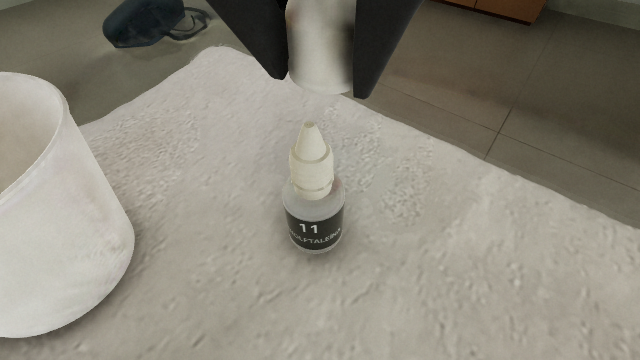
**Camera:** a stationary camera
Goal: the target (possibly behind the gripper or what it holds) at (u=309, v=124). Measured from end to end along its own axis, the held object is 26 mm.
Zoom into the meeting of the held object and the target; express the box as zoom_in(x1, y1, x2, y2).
zoom_in(260, 0, 450, 190)
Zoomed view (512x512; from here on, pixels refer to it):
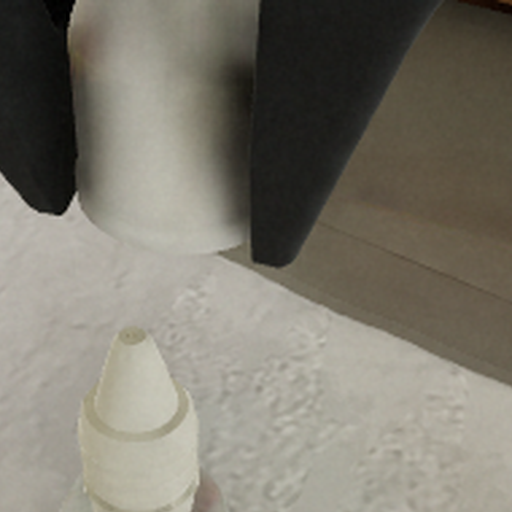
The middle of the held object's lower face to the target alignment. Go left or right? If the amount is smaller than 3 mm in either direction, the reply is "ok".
Left
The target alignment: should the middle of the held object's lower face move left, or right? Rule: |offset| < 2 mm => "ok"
Left
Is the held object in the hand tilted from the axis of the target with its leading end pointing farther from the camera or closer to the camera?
Farther
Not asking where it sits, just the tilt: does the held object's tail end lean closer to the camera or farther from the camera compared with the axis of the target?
Closer
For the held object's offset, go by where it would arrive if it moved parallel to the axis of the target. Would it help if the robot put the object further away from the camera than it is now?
No
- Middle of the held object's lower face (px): [181, 191]
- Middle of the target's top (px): [132, 335]
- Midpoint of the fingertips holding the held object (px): [177, 195]
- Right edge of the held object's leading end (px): [285, 191]
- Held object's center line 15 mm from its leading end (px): [185, 21]
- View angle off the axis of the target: 50 degrees
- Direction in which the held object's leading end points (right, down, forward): [0.00, 0.60, 0.80]
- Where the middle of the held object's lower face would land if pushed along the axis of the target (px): [178, 299]
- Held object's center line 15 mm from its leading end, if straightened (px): [186, 18]
